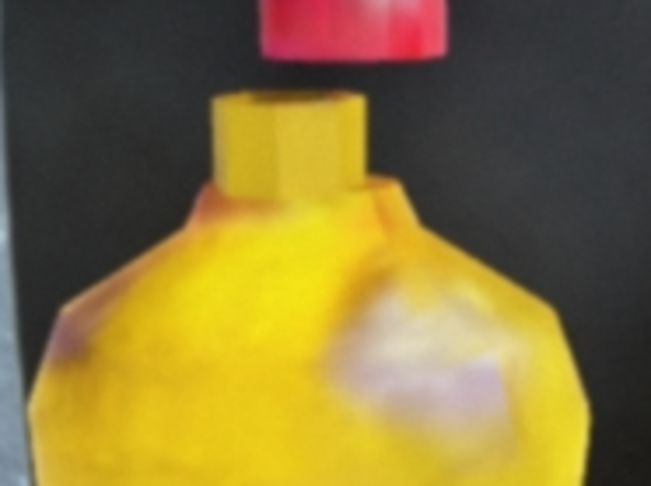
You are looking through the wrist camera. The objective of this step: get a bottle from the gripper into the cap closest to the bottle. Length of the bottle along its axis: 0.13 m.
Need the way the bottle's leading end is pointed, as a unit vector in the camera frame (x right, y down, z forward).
[-0.03, -1.00, -0.08]
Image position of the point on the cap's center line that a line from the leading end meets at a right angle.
(352, 88)
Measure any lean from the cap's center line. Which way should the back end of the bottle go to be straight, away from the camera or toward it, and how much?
Away from the camera, 2 degrees.
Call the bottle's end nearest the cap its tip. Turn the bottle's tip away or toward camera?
toward
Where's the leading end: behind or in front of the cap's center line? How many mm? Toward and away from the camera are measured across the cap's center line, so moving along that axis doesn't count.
Unclear from this view: probably between 19.0 mm in front and 1.0 mm in front. I'd look again from closer, or from another side.
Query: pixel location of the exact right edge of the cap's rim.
(431, 52)
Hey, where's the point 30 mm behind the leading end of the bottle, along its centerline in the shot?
(291, 377)
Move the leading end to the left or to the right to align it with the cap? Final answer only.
right
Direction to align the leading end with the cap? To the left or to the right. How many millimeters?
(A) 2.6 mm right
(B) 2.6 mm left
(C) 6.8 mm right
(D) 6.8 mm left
C
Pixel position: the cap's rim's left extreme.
(274, 51)
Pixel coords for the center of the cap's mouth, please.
(353, 51)
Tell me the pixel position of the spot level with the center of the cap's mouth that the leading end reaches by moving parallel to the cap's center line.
(287, 57)
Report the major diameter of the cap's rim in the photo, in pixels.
156 px
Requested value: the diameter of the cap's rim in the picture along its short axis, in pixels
13 px
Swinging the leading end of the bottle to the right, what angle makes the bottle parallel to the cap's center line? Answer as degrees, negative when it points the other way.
1
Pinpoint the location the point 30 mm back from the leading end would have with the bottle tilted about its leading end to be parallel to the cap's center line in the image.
(284, 372)
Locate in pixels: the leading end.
(287, 96)
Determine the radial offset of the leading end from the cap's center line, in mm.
10.1 mm
